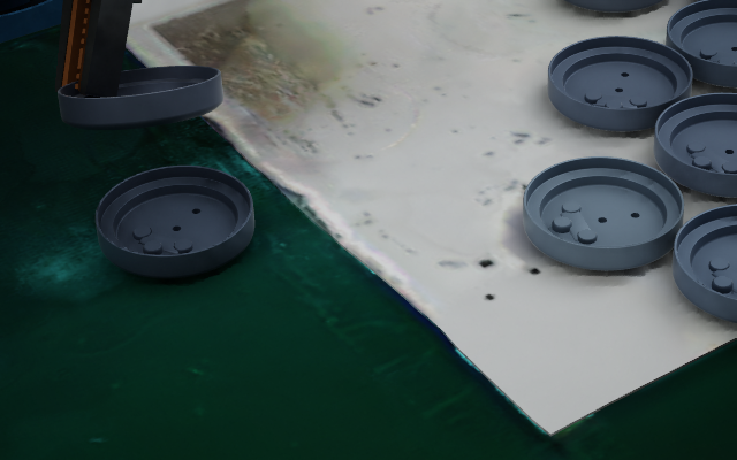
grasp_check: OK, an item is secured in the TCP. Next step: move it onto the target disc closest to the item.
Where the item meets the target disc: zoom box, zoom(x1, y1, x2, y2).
zoom(30, 0, 340, 310)
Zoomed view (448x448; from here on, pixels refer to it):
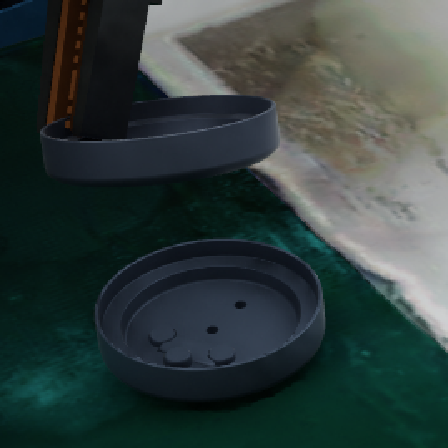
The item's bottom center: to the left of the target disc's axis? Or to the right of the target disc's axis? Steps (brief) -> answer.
Bottom at [164, 164], target disc at [208, 301]
Gap along the axis ≈ 42.3 mm
Pushed straight on, it lands at [181, 291]
Its miss has a component of 25.3 px to the left
Scale that way ≈ 3.58 px/mm
Offset = 25.3 / 3.58 = 7.1 mm
So: Left
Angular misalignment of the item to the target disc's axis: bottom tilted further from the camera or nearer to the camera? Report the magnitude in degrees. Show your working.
If it were straight, the item would be seen about 58° from end-on
It's seen about 80° from end-on
Its top leans 80 - 58 = 22° further from the camera, so its bottom points nearer to the camera
So: 22° nearer
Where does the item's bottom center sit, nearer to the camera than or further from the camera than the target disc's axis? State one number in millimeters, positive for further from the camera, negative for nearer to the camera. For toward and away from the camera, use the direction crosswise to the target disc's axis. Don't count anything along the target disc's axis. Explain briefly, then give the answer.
Bottom at [164, 164], target disc at [208, 301]
Gap along the axis ≈ 42.3 mm
Pushed straight on, it lands at [181, 291]
Its miss has a component of 13.7 px further from the camera
Scale that way ≈ 2.02 px/mm
Offset = 13.7 / 2.02 = 6.8 mm
So: 6.8
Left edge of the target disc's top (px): [93, 316]
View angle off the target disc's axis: 55°
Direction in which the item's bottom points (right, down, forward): [0.10, 0.96, 0.26]
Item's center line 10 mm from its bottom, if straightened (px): [160, 133]
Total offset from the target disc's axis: 9.8 mm
